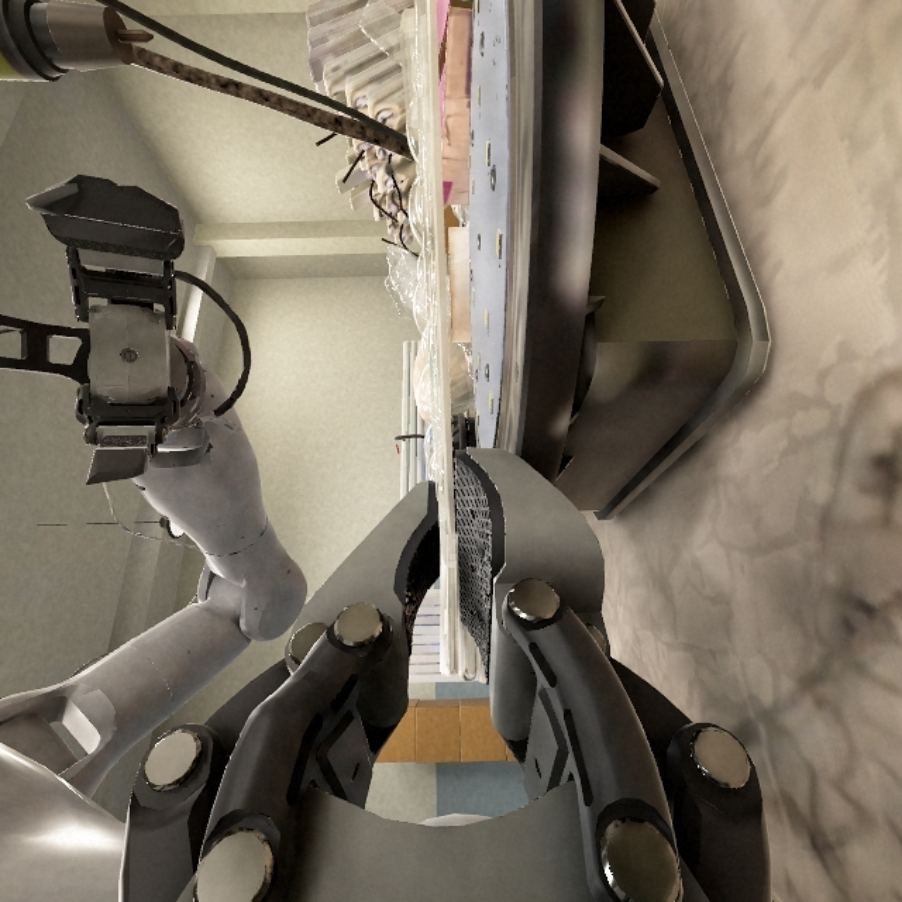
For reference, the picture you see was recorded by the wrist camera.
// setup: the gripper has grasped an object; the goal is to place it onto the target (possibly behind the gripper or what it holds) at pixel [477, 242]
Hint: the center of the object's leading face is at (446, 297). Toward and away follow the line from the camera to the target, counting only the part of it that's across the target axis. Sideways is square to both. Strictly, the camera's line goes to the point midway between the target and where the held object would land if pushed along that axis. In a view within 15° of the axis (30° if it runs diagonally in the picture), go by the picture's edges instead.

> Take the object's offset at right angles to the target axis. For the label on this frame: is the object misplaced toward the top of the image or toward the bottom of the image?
Bottom
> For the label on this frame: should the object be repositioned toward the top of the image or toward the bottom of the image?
Top
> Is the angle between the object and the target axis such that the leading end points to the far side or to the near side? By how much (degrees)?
0 degrees
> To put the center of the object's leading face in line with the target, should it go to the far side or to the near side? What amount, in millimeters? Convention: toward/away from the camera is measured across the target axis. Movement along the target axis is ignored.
Can't tell exactly from this view: probably between 24 mm to the near side and 1 mm to the near side. I'd look again from closer, or from another side.
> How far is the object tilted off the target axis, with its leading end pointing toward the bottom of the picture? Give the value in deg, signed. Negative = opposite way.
-1
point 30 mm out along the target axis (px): (392, 244)
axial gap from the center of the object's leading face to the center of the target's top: 11 mm
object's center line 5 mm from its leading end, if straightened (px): (433, 298)
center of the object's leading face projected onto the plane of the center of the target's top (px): (476, 297)
